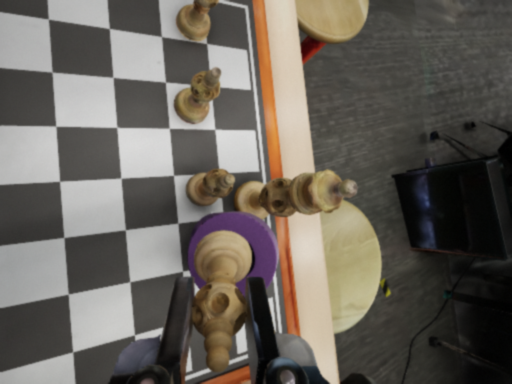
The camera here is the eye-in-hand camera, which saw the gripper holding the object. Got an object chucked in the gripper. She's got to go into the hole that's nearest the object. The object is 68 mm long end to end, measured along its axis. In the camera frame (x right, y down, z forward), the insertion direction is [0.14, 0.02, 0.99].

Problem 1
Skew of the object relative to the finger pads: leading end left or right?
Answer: right

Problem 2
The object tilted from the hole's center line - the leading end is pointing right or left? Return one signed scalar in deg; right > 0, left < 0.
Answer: -11

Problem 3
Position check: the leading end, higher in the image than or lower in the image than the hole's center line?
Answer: higher

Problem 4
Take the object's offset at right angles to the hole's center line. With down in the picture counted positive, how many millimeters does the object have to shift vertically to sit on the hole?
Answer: 10.2 mm

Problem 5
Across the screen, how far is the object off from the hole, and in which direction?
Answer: 4.5 mm to the right

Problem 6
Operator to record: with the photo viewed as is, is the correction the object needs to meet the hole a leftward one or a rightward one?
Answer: Leftward

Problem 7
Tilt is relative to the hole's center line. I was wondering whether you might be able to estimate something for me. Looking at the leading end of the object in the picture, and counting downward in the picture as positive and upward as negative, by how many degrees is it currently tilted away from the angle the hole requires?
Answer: -20°

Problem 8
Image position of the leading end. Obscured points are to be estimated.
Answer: (223,253)

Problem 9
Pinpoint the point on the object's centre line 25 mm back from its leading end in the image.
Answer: (221,282)

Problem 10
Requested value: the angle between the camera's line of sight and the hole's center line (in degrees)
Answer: 17

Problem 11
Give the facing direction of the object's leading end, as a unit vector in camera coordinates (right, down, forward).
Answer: [-0.07, -0.31, 0.95]

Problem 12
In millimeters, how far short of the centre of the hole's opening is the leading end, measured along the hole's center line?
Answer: 36.9 mm

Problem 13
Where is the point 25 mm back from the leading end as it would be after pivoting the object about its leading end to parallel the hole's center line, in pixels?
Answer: (209,263)

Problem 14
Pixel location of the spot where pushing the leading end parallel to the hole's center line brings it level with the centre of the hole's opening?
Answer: (237,243)

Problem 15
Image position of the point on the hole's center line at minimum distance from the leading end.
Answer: (215,272)
